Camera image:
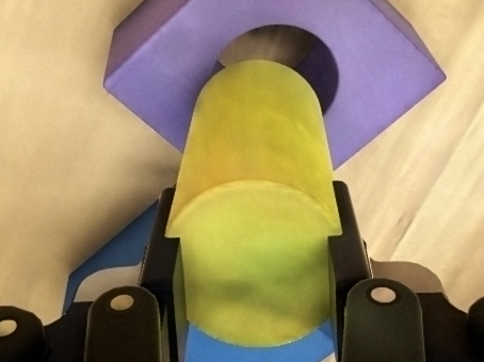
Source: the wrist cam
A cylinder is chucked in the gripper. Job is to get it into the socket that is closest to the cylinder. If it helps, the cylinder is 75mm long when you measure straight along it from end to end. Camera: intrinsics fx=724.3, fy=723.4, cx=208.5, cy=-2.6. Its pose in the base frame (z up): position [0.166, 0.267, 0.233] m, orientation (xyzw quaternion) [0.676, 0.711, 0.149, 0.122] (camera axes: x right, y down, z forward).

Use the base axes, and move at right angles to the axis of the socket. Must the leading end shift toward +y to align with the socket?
Yes
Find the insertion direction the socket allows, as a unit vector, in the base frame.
[0.00, 0.00, -1.00]
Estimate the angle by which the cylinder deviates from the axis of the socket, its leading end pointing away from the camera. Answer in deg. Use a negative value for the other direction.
+9
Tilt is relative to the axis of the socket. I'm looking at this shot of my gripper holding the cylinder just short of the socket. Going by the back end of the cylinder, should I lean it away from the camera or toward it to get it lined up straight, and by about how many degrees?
Away from the camera, 9°
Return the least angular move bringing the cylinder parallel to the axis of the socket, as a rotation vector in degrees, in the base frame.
[-6, 8, 0]
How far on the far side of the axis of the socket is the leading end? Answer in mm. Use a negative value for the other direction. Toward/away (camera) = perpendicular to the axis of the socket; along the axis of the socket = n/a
+7.1
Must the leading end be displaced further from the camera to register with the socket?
No
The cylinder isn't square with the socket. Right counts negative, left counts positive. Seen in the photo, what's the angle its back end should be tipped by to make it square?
-4°
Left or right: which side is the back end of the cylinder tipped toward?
Left
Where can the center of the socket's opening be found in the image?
(274, 82)
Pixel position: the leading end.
(257, 119)
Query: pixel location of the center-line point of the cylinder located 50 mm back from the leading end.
(255, 205)
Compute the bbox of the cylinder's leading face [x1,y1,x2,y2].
[194, 59, 321, 176]
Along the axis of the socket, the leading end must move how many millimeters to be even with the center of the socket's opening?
7.1 mm
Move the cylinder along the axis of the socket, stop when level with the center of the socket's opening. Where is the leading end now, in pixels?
(255, 107)
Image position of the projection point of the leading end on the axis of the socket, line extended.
(277, 94)
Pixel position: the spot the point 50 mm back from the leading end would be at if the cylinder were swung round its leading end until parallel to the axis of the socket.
(276, 231)
